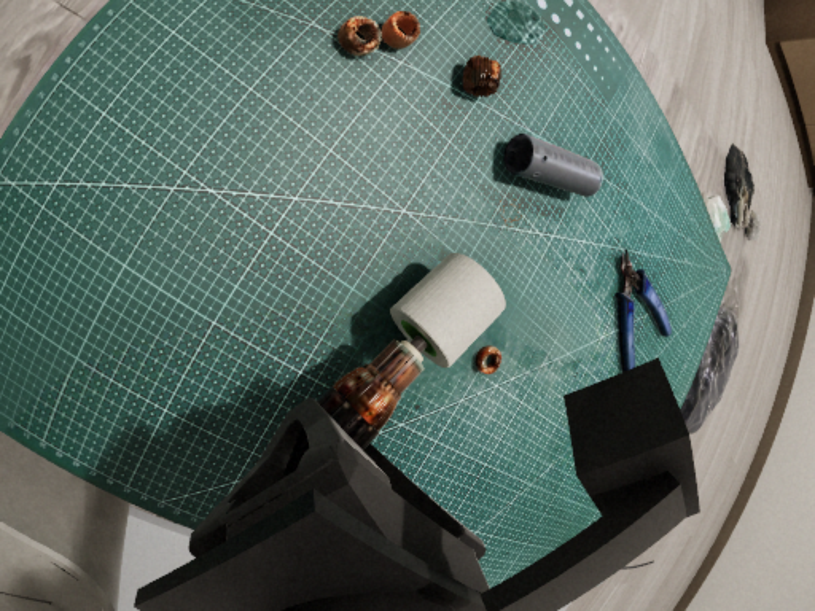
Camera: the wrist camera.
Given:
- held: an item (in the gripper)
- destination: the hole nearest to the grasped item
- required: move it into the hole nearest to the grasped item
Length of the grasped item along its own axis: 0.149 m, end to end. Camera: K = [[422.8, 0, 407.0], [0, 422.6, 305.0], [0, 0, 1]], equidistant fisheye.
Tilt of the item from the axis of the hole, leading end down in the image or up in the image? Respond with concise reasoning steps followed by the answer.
Leading end at (422, 340)
50 mm back along its center line: (344, 419)
If it were straight, that would be at (341, 417)
The difference has a component of 3.1 px down in the image
At about 2.29 px/mm, that's 3.1 / 2.29 = 1.4 mm
Its back end leans asin(1.4 / 50) = 2° that way, so its leading end points up in the image
=> up
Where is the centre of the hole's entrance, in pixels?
(418, 338)
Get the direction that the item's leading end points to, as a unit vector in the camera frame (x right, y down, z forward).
[0.69, -0.68, 0.24]
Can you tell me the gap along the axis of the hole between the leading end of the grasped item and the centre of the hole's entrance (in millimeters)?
1.5 mm
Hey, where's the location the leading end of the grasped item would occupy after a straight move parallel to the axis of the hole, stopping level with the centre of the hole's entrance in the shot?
(424, 338)
